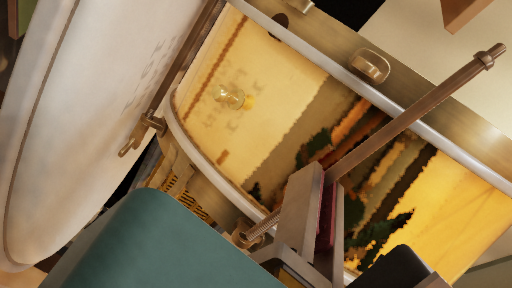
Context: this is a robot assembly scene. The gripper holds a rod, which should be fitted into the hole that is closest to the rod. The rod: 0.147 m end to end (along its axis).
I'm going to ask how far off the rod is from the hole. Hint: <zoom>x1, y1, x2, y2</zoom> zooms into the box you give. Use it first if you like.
<zoom>210, 188, 310, 288</zoom>
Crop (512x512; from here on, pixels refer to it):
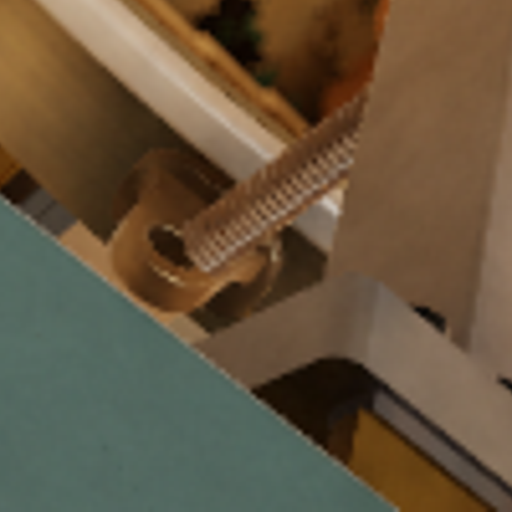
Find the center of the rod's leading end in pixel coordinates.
(198, 252)
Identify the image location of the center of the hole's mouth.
(174, 245)
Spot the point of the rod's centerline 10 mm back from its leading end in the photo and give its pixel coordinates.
(266, 201)
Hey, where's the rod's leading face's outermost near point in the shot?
(189, 265)
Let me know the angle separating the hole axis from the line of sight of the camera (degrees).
62.1
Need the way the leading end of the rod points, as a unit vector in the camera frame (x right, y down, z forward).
[-0.72, 0.62, 0.33]
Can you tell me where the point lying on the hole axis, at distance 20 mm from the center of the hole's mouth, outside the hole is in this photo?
(271, 111)
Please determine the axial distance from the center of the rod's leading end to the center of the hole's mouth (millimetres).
6.2
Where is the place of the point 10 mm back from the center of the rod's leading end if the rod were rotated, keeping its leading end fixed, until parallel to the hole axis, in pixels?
(249, 182)
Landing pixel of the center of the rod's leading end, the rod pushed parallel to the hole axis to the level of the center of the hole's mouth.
(167, 295)
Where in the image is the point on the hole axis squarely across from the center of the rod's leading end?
(203, 204)
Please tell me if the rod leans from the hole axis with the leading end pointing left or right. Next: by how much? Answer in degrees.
14.9° left
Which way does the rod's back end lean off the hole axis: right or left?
Right
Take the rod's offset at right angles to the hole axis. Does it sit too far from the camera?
No.
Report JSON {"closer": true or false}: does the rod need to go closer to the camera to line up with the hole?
{"closer": false}
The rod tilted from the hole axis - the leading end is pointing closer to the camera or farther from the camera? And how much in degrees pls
2.6° farther
